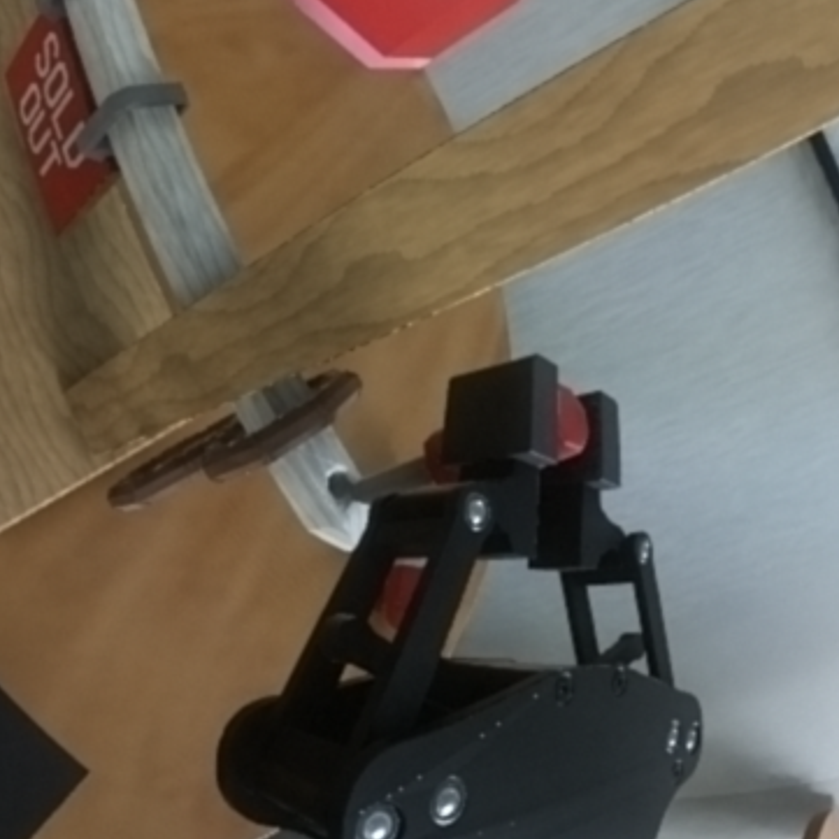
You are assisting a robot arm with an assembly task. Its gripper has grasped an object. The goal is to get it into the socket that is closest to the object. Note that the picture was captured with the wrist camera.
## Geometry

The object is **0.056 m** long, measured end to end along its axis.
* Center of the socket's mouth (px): (342, 484)
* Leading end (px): (353, 496)
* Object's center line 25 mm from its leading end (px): (437, 466)
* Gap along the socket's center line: 4.6 mm
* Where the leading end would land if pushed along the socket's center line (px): (339, 499)

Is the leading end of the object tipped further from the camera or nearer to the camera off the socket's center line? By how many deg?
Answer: 1° nearer

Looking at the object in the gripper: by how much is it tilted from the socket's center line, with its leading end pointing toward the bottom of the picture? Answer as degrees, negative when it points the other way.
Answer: 5

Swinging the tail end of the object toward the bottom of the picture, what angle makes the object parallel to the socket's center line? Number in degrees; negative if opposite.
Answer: 5
